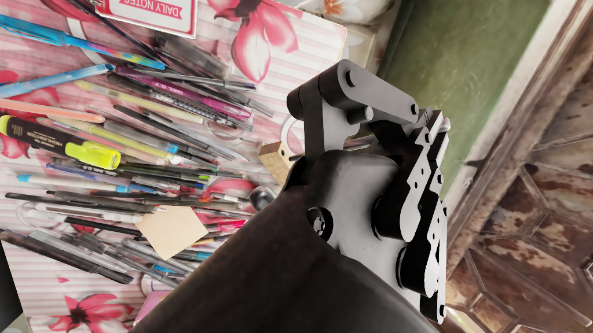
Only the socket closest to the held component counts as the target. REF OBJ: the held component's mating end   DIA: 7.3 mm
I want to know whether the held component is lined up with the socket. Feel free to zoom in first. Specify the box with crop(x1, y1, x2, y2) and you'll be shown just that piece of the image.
crop(250, 120, 350, 220)
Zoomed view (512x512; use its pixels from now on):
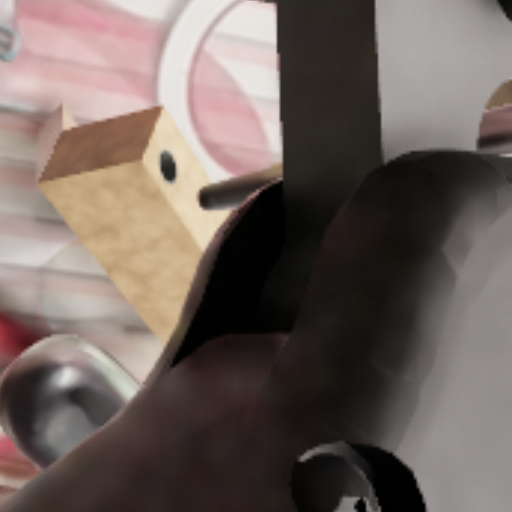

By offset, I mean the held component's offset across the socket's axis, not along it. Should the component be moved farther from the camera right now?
Yes

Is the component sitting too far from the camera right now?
No

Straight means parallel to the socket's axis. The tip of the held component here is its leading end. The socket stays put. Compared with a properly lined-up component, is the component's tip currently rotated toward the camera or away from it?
The tip is rotated 20° away from the camera.

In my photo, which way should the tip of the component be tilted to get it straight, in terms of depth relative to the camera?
Toward the camera

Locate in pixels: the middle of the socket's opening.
(168, 166)

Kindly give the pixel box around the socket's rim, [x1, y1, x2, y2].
[159, 151, 176, 182]

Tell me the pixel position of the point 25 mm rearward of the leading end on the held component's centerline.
(279, 182)

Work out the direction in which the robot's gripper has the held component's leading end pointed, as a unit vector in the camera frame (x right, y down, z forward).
[-0.68, 0.12, 0.72]

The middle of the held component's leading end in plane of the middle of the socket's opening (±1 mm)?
no

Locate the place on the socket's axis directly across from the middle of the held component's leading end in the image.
(206, 158)

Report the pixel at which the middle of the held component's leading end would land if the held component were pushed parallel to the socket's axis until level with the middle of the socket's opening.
(165, 207)
